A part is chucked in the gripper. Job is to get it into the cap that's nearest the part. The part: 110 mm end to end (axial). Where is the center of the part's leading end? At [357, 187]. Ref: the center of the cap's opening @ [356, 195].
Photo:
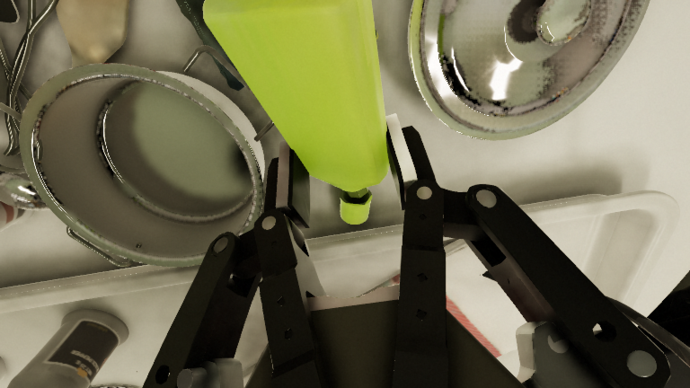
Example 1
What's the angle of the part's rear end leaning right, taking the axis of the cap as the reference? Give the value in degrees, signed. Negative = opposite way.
-12.2

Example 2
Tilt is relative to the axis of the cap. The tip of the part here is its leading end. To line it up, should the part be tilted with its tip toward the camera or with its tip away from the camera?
Tilt it 26.3° with its tip toward the camera.

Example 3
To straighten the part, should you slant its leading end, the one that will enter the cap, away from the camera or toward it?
toward

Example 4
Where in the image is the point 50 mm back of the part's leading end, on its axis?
[337, 136]

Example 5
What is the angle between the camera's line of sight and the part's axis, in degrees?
27.9 degrees

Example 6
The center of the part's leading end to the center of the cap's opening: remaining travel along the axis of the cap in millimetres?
6.0 mm

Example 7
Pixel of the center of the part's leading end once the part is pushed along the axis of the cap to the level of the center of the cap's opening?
[356, 194]
